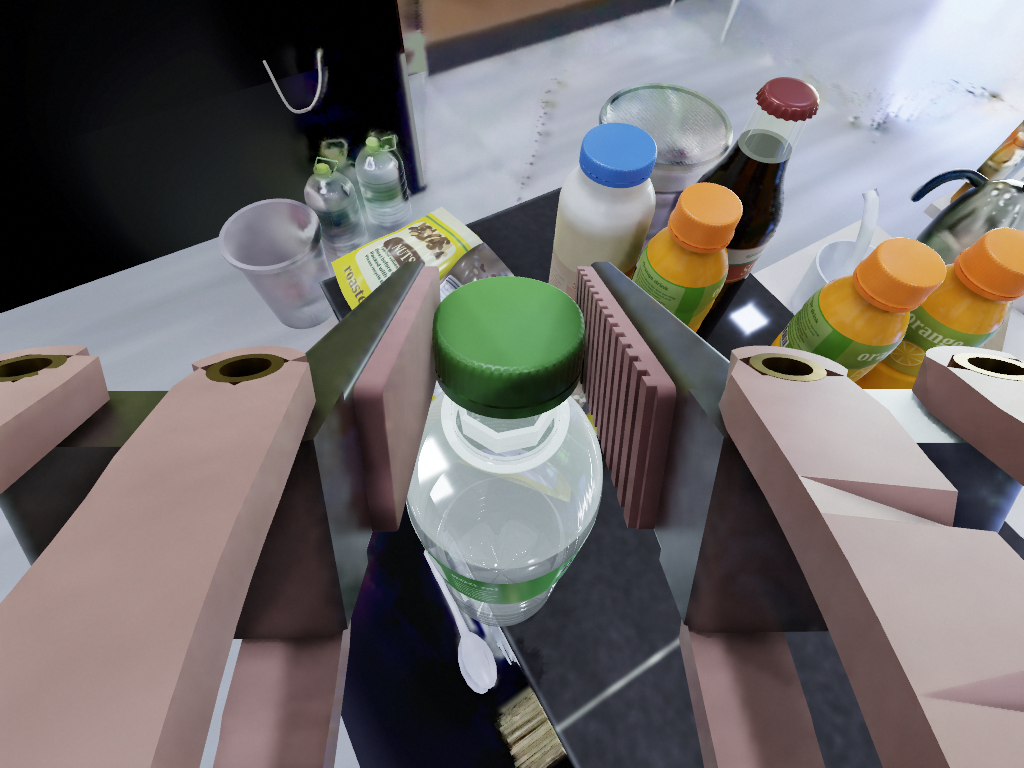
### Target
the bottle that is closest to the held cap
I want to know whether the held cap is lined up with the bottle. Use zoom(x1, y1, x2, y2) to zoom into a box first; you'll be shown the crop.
zoom(350, 230, 630, 510)
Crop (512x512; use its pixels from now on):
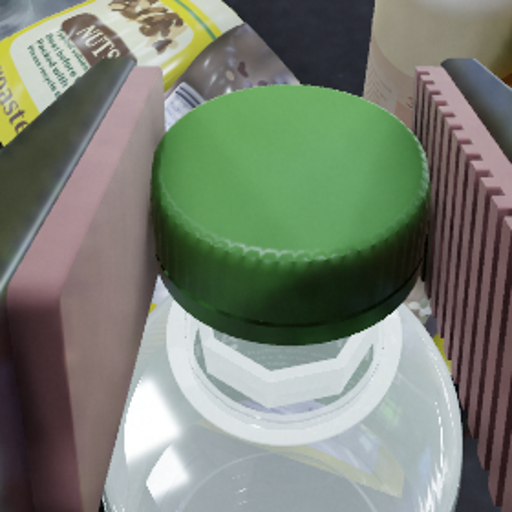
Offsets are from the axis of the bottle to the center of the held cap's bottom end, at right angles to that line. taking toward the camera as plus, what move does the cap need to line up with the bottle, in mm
-1.9 mm
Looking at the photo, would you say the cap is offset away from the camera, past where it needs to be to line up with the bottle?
No
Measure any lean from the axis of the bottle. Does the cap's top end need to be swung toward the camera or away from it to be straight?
The top end needs to be swung toward the camera.
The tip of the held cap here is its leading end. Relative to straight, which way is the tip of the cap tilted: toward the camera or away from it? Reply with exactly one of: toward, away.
toward
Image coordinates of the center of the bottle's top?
(285, 294)
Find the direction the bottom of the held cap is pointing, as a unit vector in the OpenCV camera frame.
[-0.02, 0.70, 0.72]
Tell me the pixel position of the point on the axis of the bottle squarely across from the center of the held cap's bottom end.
(287, 229)
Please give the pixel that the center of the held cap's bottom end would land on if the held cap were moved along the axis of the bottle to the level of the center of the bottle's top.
(286, 307)
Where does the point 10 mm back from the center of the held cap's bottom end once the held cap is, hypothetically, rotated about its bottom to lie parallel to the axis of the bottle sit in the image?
(291, 191)
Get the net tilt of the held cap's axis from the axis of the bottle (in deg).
15
